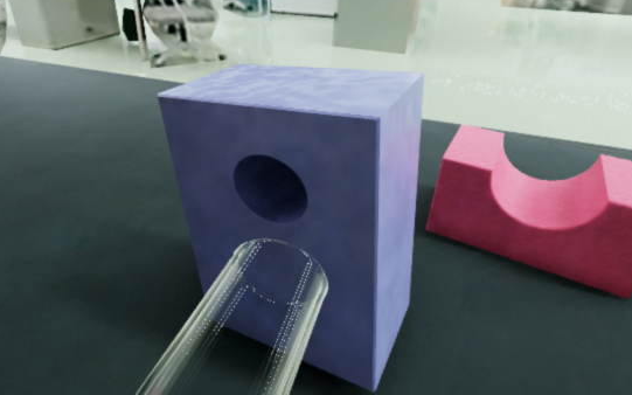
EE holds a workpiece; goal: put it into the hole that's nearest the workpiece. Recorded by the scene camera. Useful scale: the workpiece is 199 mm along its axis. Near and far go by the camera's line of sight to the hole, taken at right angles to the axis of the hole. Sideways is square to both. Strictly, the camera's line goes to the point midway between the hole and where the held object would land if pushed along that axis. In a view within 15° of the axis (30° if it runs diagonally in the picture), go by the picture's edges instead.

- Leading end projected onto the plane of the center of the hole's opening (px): (317, 227)
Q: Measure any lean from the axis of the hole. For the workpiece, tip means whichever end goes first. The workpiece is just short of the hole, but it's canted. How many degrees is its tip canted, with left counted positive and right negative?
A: +8°
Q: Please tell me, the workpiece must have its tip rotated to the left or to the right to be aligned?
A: To the right.
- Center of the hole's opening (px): (268, 189)
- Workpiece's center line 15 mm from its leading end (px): (248, 331)
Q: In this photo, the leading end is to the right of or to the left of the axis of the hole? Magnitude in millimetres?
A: Right, 14.6 mm
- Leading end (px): (279, 272)
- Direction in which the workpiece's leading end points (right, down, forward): [0.33, -0.45, 0.83]
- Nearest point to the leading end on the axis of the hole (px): (225, 227)
